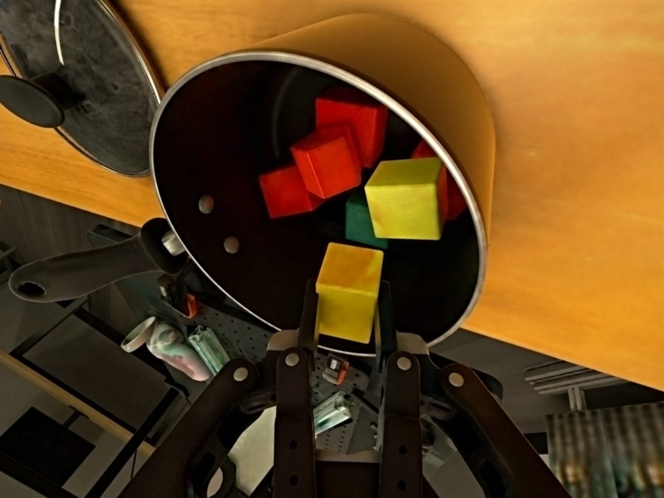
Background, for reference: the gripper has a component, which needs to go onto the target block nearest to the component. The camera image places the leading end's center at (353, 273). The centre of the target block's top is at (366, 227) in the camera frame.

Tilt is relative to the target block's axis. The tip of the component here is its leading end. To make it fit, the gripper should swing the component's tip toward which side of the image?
Right
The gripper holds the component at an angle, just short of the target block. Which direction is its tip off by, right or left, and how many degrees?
Left, 11 degrees
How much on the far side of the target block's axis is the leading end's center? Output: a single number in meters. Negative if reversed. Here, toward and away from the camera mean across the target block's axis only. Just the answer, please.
-0.0119
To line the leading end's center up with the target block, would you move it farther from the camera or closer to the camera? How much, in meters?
0.0119 m farther
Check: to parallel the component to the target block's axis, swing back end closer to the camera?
No
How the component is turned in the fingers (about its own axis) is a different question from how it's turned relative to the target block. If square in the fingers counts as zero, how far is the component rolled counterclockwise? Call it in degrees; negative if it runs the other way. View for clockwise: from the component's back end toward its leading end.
-2
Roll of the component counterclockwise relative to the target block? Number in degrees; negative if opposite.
-2
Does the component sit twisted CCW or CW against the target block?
It sits twisted 2° CW.
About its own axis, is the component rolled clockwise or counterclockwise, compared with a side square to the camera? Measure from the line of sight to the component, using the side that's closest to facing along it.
Counterclockwise
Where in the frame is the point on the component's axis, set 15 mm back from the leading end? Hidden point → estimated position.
(348, 294)
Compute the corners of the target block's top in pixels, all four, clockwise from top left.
(345, 202), (392, 213), (386, 250), (344, 239)
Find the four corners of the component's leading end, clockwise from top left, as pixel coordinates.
(328, 240), (384, 249), (374, 300), (327, 292)
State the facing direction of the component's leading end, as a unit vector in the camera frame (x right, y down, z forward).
[0.20, -0.66, 0.72]
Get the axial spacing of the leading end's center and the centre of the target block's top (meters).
0.0519
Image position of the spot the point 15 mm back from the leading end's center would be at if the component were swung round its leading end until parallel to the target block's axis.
(343, 292)
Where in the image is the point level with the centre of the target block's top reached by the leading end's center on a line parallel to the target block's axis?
(380, 218)
